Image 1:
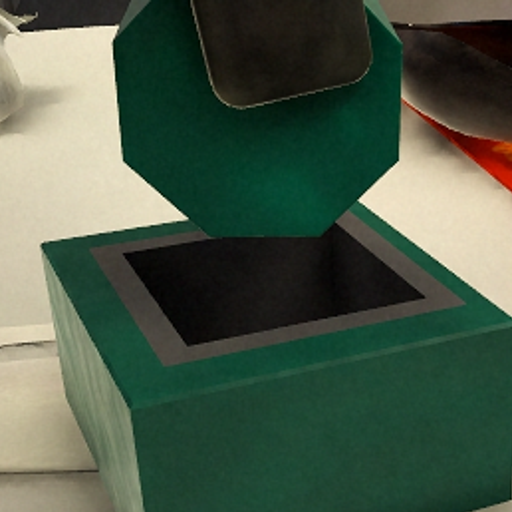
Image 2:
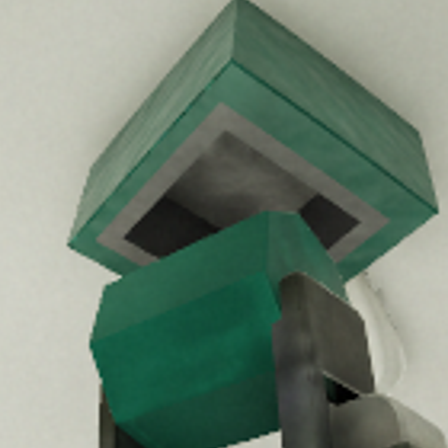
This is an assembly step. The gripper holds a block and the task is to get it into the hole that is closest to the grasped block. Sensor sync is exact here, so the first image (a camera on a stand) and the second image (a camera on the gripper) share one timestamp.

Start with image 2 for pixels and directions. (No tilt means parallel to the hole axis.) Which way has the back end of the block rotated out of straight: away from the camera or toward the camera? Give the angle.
Toward the camera, 2°

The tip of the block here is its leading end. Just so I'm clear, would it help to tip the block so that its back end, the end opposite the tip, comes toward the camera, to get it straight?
No

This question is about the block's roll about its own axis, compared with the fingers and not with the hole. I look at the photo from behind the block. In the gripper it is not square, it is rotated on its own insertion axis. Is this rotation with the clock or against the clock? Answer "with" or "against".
with

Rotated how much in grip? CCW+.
-7°

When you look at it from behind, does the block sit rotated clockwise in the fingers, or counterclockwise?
clockwise

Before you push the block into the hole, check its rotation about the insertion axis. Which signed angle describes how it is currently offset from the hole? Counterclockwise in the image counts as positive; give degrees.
-19°
